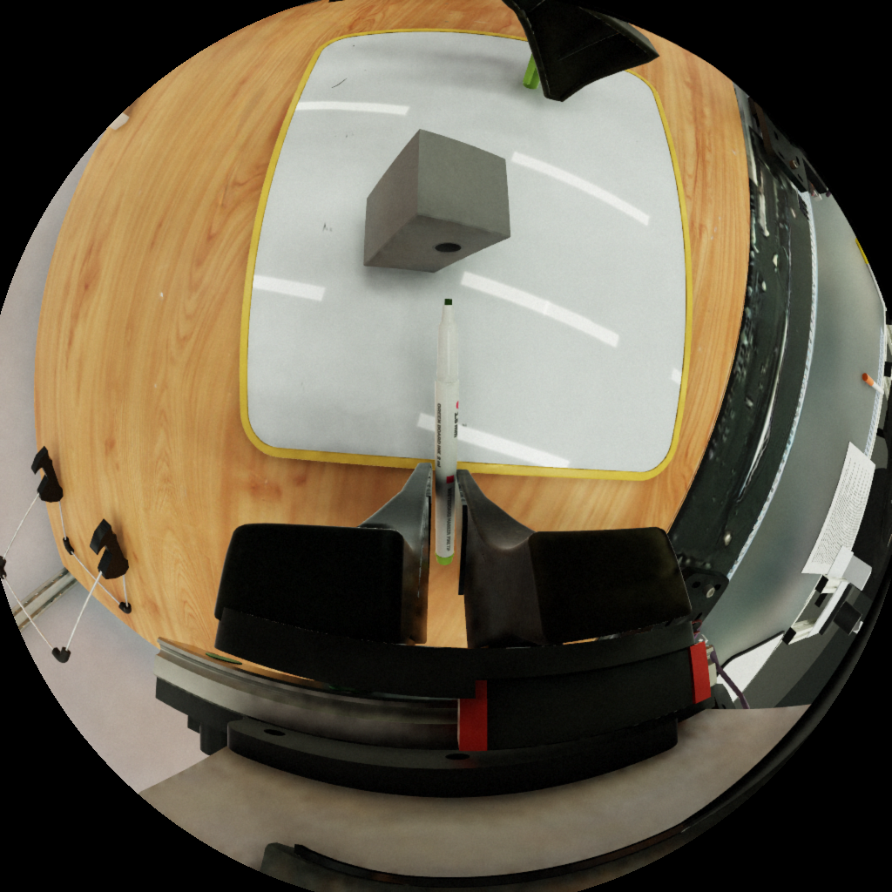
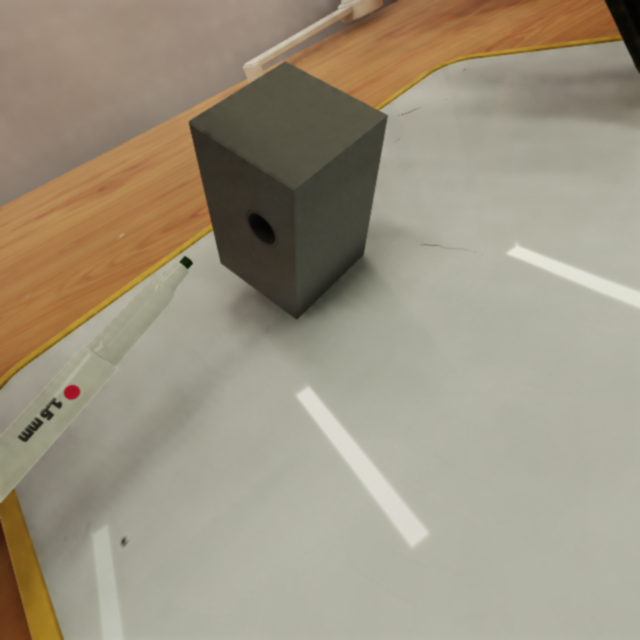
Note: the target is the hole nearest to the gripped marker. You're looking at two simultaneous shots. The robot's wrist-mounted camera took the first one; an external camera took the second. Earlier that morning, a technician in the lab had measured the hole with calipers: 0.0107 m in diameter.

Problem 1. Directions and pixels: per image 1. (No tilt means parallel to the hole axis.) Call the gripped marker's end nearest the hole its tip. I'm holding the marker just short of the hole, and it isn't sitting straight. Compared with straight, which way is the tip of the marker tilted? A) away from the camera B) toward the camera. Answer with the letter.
B

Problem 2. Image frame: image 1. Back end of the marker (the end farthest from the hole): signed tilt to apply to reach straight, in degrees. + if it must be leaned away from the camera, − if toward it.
-11°

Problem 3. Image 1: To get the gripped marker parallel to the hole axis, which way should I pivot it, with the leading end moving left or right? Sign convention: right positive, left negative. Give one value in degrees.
-1

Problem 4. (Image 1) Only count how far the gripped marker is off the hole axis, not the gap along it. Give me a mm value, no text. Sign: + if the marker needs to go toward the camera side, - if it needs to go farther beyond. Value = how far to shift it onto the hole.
-6.3

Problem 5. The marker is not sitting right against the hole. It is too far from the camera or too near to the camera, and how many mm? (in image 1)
Too near to the camera, by 6.3 mm.

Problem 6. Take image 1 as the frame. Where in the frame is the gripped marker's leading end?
(448, 298)

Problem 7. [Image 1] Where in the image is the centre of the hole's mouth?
(448, 247)

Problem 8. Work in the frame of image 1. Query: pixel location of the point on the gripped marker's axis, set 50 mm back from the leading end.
(446, 420)

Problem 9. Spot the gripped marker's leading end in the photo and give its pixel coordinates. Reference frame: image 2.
(188, 259)

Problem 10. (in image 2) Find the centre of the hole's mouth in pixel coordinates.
(261, 228)

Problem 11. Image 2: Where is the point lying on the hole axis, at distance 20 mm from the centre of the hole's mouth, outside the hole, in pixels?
(211, 269)

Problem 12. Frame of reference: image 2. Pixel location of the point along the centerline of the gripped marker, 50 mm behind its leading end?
(49, 415)

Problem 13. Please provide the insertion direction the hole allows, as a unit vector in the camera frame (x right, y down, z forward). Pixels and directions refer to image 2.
[0.64, -0.64, 0.42]

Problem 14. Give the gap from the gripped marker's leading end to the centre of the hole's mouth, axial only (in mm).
24.0 mm

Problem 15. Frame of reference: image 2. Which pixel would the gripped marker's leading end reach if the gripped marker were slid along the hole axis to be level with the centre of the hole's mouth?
(252, 210)

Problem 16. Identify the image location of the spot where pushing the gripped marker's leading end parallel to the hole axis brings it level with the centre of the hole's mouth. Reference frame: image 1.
(448, 242)

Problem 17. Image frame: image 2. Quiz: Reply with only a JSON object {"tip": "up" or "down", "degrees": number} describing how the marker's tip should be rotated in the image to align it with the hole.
{"tip": "down", "degrees": 9}
